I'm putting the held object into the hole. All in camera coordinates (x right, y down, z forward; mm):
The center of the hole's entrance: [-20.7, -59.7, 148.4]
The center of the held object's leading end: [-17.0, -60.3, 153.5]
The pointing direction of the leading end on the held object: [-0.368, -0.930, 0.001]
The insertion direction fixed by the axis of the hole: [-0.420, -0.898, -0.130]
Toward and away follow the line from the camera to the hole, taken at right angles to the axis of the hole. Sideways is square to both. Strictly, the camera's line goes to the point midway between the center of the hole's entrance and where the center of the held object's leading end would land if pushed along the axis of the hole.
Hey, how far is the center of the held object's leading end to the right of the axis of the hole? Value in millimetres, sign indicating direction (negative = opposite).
3.4

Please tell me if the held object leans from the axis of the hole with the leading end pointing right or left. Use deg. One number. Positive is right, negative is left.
3

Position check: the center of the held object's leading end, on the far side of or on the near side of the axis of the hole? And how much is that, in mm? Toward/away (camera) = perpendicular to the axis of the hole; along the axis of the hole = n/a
5.0 mm to the far side

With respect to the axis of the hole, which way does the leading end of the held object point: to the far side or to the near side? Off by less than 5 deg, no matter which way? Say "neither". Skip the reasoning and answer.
far side
